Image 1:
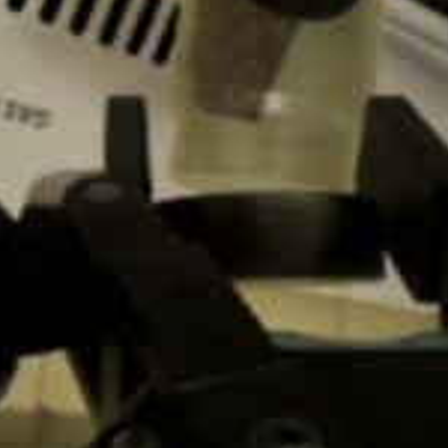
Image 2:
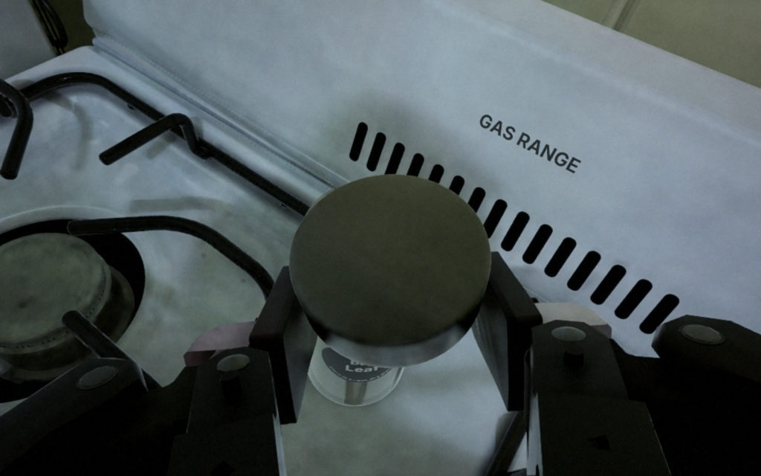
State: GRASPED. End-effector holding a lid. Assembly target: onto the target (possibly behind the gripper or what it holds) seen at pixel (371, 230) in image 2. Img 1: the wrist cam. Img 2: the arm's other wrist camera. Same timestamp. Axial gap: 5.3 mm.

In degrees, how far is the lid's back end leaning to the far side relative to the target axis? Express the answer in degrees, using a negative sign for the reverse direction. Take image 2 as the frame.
-4
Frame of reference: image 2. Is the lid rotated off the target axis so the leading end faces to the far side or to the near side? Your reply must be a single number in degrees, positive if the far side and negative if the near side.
4
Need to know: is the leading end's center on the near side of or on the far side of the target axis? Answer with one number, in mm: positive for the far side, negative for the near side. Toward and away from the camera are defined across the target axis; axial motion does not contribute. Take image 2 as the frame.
-18
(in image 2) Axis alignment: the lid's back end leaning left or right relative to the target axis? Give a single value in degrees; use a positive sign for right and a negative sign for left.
-9
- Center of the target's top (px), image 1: [259, 191]
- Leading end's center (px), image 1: [255, 206]
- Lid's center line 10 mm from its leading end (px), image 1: [258, 262]
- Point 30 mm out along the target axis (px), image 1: [241, 340]
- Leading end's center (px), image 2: [391, 279]
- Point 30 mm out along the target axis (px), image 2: [382, 148]
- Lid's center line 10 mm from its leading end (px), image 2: [389, 258]
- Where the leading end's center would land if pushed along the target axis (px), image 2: [389, 290]
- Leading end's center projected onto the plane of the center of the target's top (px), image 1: [258, 178]
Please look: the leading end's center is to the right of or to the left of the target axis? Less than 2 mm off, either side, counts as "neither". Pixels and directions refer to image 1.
neither
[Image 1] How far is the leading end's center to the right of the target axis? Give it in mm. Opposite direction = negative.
0
